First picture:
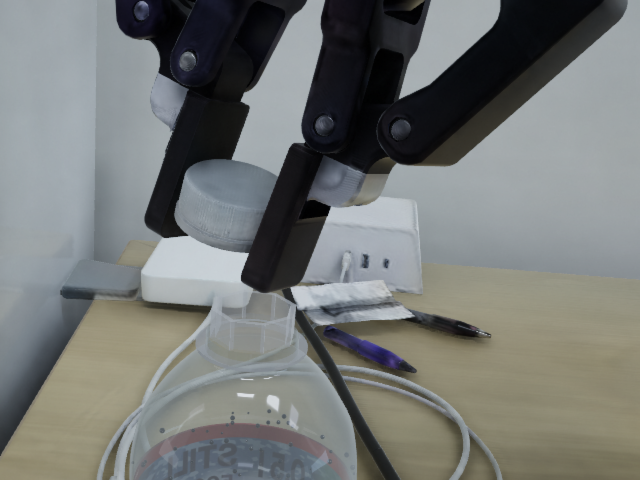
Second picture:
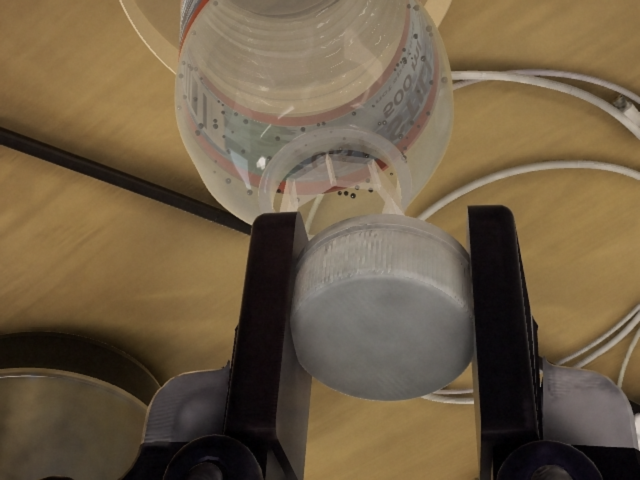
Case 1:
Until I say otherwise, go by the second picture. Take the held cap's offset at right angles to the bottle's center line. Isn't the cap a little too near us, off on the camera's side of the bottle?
Yes
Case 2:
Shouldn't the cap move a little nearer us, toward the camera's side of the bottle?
No
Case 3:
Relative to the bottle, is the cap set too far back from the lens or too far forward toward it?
Too far forward toward the lens, 7 mm.
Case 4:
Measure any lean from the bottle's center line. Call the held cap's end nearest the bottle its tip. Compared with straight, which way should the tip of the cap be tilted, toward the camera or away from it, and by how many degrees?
Toward the camera, 3°
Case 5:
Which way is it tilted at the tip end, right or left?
right
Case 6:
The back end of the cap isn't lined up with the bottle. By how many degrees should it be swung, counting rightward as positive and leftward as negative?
+12°
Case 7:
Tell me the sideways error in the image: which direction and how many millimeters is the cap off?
Right, 4 mm
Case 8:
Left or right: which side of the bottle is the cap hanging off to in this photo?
right
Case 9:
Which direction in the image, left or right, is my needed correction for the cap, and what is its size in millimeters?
Left, 4 mm
